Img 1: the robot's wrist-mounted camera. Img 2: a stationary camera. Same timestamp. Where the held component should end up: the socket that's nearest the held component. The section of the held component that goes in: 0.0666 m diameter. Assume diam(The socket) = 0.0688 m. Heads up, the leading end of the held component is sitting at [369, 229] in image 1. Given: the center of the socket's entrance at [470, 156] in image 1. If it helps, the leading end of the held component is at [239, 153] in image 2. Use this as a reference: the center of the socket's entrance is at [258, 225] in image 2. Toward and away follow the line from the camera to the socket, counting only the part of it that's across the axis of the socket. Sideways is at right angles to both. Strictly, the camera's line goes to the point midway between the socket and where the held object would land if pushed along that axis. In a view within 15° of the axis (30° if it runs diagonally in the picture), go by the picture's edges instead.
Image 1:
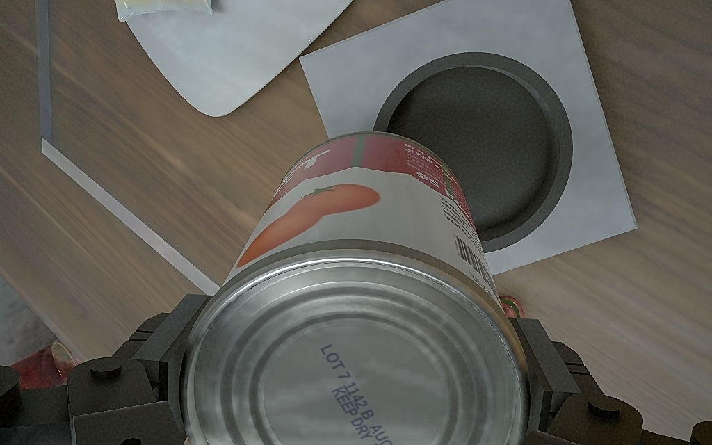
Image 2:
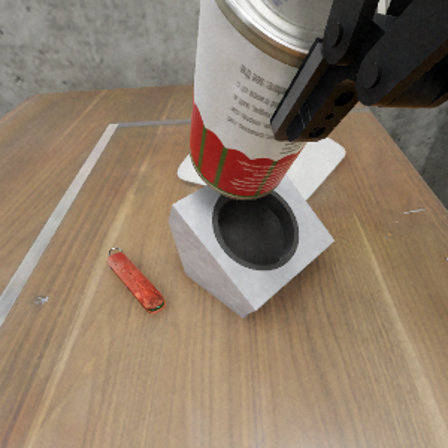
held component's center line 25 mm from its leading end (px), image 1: [367, 258]
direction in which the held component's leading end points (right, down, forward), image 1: [0.05, -0.34, 0.94]
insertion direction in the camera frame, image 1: [0.07, -0.20, 0.98]
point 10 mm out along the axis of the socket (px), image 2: [263, 220]
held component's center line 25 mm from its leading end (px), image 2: [248, 128]
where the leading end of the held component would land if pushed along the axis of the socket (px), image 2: [221, 188]
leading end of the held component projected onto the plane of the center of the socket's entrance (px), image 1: [375, 206]
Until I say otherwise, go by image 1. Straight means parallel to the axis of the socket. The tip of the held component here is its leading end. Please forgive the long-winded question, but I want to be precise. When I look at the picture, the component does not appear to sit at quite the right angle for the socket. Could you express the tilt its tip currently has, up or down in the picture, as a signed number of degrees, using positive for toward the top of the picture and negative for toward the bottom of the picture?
+8°
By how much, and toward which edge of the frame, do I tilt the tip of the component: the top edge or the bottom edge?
8° toward the bottom edge
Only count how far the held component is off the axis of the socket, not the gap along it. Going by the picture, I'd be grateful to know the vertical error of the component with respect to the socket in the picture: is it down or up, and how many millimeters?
Down, 20.2 mm
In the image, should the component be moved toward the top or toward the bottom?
Top
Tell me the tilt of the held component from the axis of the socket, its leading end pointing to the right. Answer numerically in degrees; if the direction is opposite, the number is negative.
-1
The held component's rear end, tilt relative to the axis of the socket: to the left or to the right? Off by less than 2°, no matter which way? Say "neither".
neither
